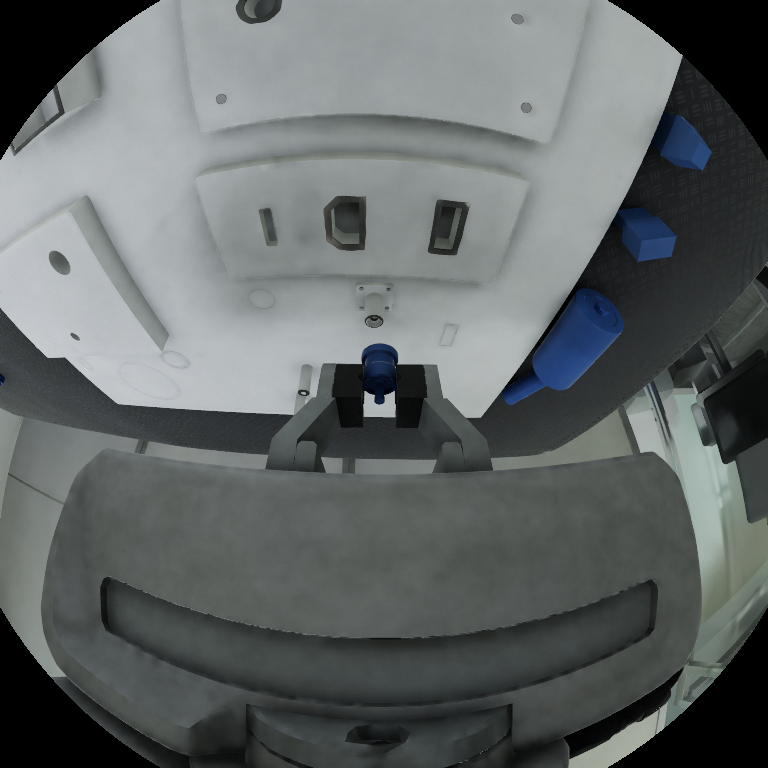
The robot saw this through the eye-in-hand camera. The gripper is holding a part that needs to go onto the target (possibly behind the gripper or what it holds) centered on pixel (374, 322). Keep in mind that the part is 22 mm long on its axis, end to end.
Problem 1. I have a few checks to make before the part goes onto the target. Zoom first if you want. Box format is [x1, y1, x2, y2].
[290, 270, 450, 430]
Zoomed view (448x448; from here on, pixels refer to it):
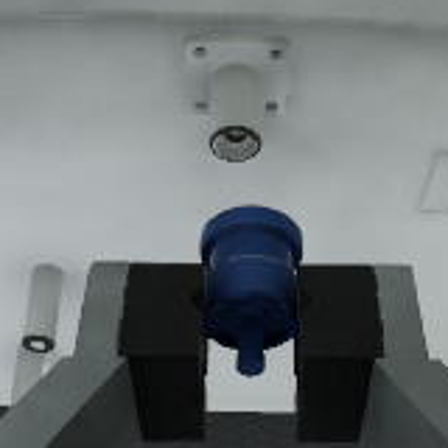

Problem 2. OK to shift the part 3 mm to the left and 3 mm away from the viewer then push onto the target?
Not yet. Tilt the part's back end 6 degrees away from the viewer, pivoting on its leading end. Then make that move, and guide it straight on.
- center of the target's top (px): (235, 146)
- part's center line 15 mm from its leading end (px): (250, 324)
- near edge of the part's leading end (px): (252, 202)
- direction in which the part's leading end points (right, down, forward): [0.00, -0.81, 0.59]
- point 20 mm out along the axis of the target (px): (233, 249)
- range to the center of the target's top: 13.7 cm

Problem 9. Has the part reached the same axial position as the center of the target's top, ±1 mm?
no
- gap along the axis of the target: 20 mm
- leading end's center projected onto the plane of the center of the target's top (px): (251, 133)
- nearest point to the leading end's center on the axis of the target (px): (233, 250)
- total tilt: 6 degrees
